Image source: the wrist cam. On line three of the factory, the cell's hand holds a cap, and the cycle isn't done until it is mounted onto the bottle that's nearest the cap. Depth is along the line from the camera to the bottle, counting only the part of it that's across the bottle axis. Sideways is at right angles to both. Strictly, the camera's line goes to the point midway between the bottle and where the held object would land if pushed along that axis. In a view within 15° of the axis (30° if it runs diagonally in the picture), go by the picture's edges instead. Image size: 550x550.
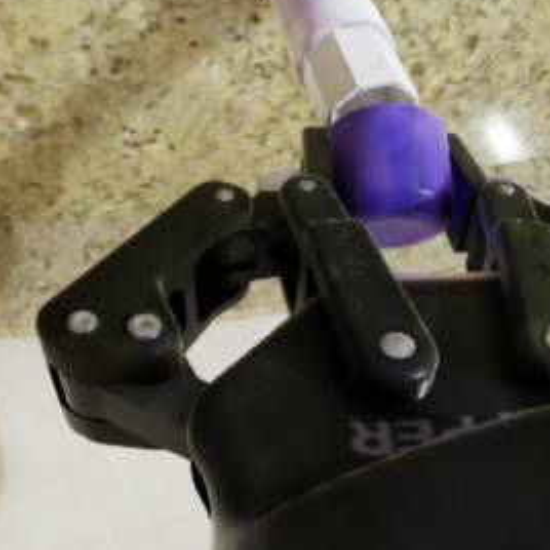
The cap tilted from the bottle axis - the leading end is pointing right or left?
Right

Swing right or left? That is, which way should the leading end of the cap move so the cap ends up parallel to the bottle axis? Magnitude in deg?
17° left

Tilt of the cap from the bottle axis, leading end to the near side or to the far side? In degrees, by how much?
6° to the near side

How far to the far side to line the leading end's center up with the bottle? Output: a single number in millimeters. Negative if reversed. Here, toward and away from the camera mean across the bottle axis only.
-1

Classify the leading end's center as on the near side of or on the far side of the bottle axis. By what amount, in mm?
1 mm to the far side

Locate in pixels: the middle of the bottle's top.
(372, 119)

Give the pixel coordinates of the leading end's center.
(384, 134)

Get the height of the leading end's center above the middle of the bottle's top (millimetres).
6

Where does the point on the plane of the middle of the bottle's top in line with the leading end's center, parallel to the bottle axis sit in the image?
(377, 118)
